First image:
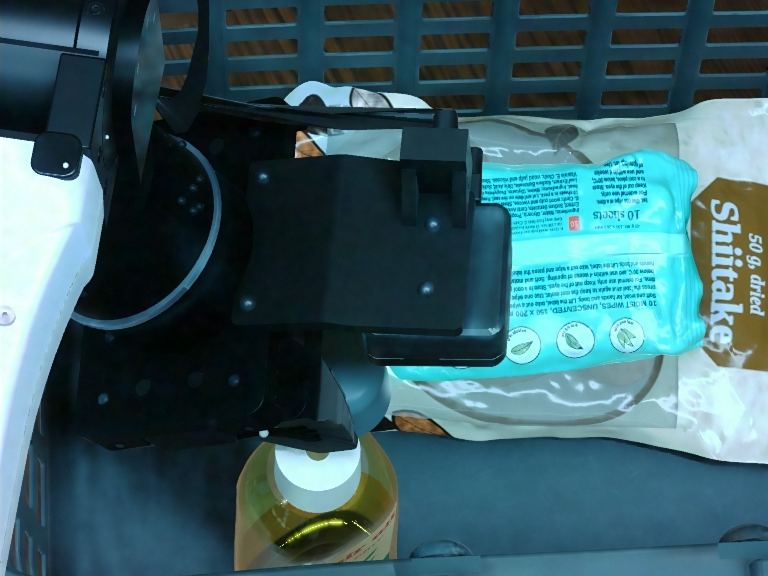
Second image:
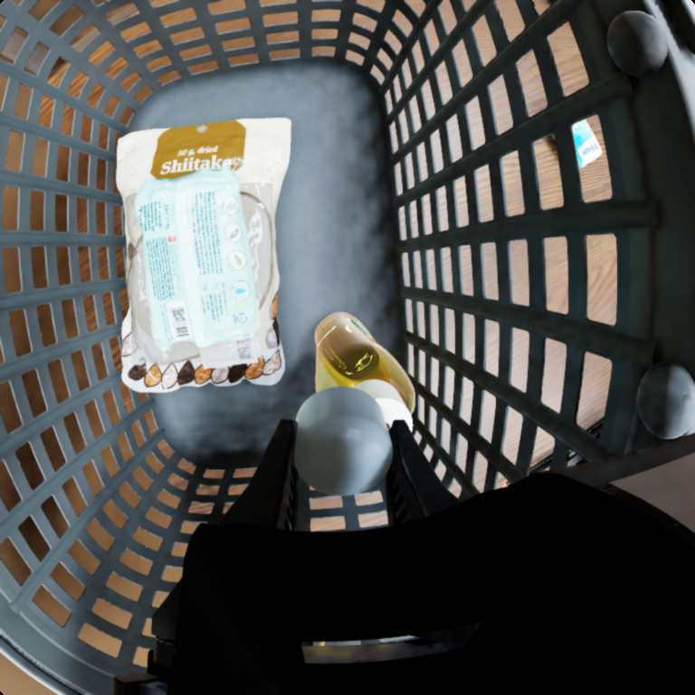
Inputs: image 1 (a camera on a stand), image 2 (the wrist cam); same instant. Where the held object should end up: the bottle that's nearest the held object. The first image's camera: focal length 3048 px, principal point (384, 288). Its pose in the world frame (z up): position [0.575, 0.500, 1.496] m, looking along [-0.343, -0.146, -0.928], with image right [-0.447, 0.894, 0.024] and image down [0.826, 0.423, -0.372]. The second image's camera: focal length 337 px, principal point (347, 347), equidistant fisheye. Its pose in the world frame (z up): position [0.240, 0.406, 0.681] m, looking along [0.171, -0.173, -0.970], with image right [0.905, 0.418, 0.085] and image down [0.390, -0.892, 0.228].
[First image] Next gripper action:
Tilt the held object's back end 7° right, pivoting on its leading end. Shift the held object 6.6 mm left and 17.1 mm towards the camera. Then guide it straight on.
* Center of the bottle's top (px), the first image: (317, 448)
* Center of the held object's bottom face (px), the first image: (339, 392)
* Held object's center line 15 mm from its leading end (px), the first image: (334, 376)
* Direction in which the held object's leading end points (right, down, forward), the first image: [0.09, 0.38, 0.92]
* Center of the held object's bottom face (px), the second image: (340, 425)
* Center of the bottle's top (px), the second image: (380, 430)
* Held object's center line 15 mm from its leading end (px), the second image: (342, 449)
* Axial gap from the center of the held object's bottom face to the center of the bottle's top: 7.0 mm
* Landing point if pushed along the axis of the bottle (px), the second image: (338, 418)
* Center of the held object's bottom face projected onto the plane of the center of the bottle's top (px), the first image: (339, 399)
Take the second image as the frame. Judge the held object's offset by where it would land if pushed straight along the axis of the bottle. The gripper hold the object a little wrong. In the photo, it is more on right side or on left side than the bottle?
Left side
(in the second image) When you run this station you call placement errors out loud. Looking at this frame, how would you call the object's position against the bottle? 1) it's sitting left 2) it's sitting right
1
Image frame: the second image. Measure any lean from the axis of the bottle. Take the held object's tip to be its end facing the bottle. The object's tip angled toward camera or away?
toward
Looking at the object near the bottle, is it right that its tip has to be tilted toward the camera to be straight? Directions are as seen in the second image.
No
